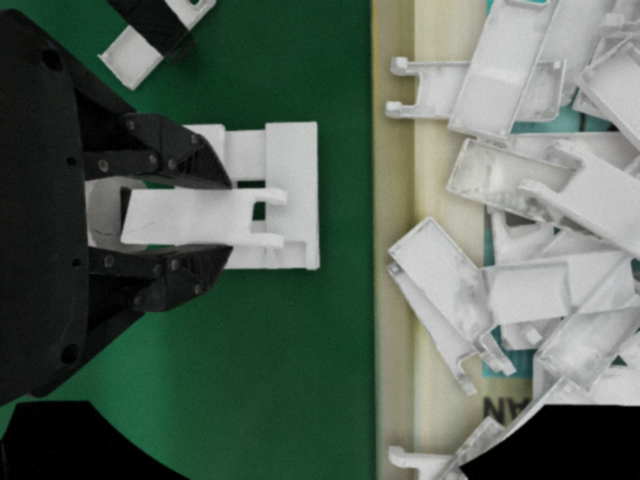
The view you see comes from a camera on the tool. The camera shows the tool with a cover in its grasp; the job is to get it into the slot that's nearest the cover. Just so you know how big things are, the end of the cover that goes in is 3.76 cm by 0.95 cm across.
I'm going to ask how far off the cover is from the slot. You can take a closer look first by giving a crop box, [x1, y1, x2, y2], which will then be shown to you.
[10, 80, 280, 350]
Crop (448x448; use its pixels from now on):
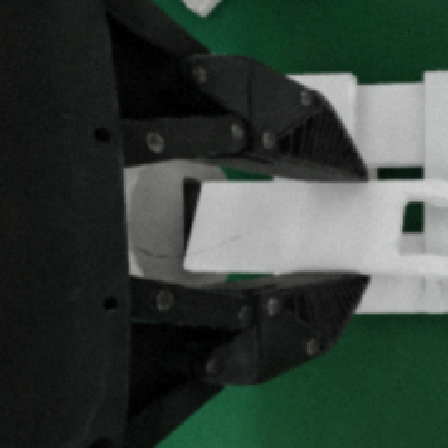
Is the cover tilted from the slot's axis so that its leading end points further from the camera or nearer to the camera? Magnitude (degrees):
1.9° further
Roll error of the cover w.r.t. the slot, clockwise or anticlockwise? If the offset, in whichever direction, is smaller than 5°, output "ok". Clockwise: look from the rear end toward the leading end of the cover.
clockwise
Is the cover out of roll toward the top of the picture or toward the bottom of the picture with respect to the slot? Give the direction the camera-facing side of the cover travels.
up
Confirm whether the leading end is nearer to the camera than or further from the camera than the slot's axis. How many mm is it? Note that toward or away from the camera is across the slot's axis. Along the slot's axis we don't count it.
0.2 mm nearer
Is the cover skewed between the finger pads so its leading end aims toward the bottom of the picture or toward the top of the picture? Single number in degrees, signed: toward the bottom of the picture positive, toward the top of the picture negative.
0.0
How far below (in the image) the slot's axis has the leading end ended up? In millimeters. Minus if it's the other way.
+0.9
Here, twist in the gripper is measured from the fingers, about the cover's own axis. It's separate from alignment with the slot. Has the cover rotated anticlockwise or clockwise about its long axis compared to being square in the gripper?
clockwise
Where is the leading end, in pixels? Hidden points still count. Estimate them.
x=199, y=227
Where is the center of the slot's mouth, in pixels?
x=193, y=224
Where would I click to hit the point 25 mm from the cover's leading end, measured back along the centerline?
x=255, y=227
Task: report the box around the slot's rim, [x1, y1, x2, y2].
[182, 176, 203, 271]
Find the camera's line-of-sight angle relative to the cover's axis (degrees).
49.9
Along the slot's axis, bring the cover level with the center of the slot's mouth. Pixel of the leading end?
x=193, y=227
